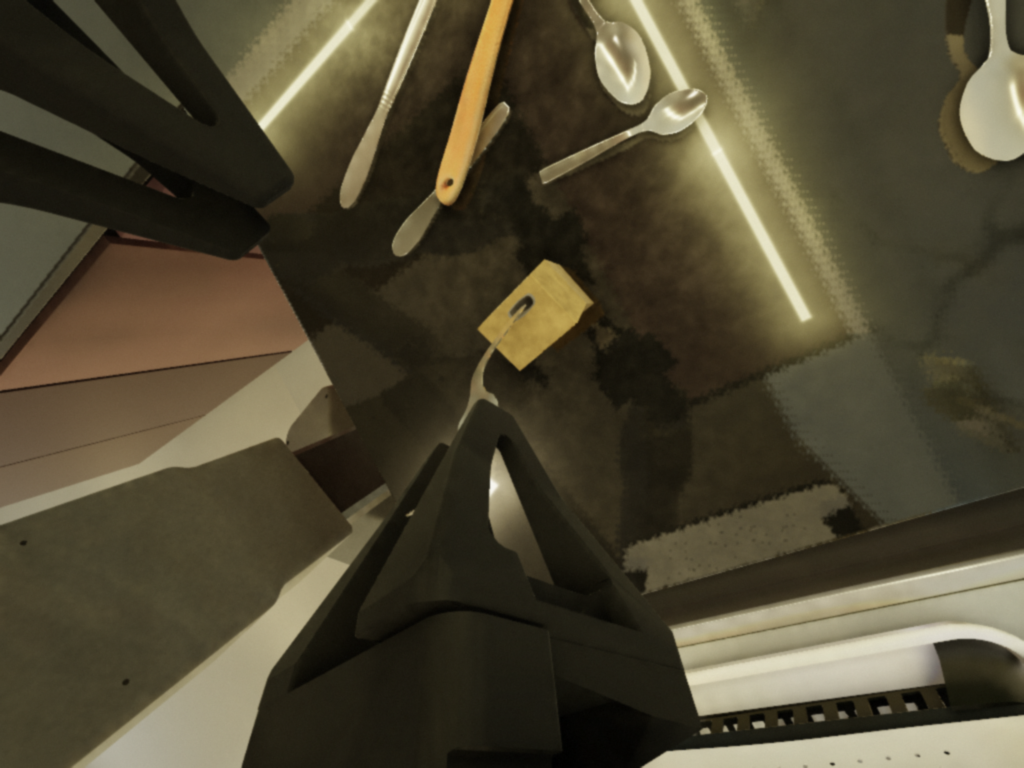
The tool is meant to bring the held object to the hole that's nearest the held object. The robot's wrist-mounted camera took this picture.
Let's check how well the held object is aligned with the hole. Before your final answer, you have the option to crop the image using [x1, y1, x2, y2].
[470, 260, 570, 360]
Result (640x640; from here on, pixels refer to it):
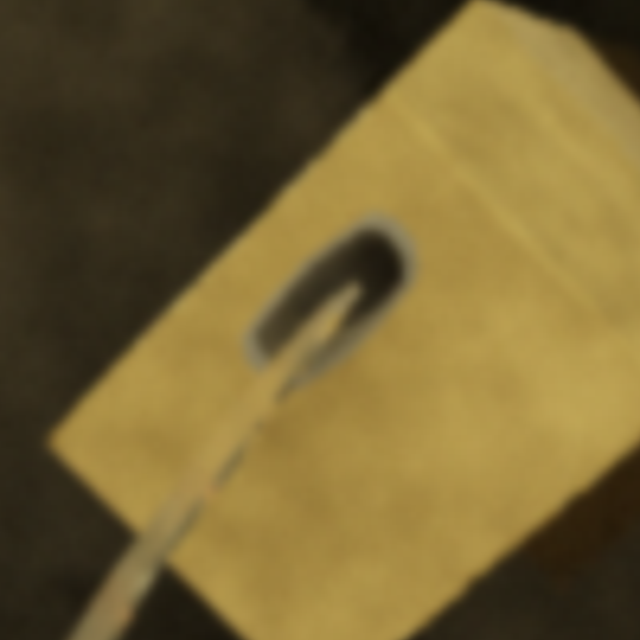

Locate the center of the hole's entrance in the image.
(331, 304)

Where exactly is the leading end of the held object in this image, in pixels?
(326, 311)

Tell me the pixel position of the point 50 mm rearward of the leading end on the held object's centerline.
(222, 494)

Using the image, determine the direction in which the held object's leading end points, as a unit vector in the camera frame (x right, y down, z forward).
[0.18, -0.45, 0.87]

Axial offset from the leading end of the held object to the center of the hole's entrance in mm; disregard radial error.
1.2 mm

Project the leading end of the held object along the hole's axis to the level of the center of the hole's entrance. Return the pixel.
(330, 307)

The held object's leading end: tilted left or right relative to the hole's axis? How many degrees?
Left, 7°

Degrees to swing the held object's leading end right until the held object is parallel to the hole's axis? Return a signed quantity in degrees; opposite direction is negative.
7

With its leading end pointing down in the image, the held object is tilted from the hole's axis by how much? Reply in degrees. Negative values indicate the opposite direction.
4

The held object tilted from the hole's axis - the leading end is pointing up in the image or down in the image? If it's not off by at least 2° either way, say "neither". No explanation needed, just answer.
Down

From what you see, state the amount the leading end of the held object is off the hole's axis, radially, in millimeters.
0.3 mm
